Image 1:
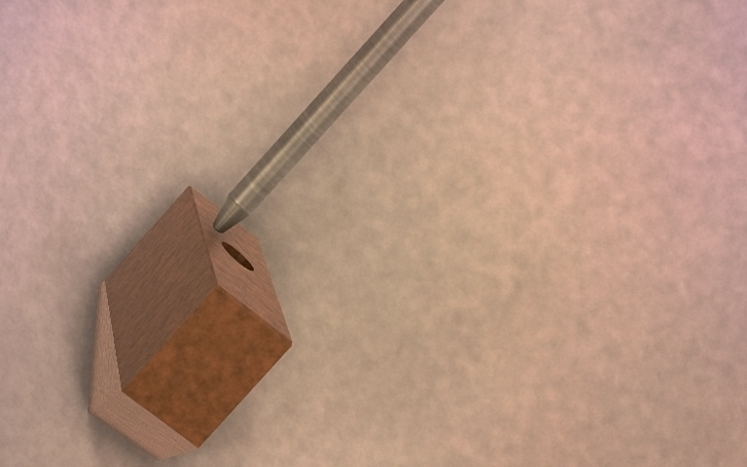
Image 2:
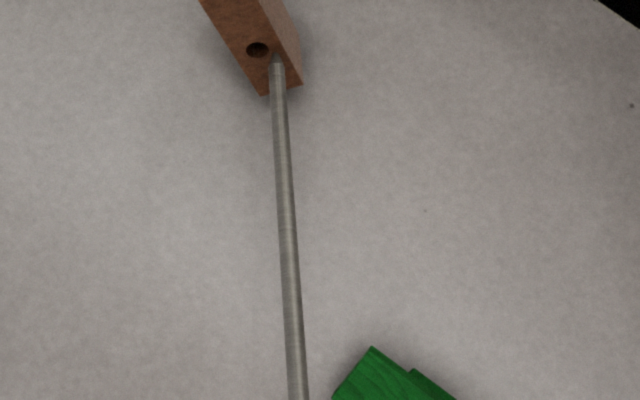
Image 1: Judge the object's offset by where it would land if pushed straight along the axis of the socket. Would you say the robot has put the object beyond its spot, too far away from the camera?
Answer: Yes
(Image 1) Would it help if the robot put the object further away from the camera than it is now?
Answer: No
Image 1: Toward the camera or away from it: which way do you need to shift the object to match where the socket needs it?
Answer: Toward
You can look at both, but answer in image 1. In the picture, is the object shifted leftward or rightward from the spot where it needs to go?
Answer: It's shifted leftward.
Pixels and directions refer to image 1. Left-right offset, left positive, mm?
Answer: 7 mm
